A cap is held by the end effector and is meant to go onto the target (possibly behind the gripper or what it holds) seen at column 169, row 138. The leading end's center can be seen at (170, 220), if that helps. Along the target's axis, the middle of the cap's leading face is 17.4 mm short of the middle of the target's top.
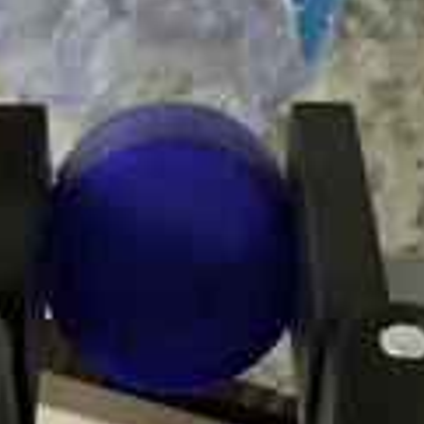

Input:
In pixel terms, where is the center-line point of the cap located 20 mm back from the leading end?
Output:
(172, 270)
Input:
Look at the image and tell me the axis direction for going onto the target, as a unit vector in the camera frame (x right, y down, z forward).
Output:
[0.03, -0.60, 0.80]
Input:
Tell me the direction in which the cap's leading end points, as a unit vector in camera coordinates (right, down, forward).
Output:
[0.05, -0.24, 0.97]
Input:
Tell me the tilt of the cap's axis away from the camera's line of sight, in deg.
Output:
16°
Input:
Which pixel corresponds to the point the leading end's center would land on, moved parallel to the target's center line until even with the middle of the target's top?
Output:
(167, 139)
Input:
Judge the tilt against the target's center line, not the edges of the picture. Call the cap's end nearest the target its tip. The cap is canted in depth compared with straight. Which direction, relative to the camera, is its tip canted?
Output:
Away from the camera
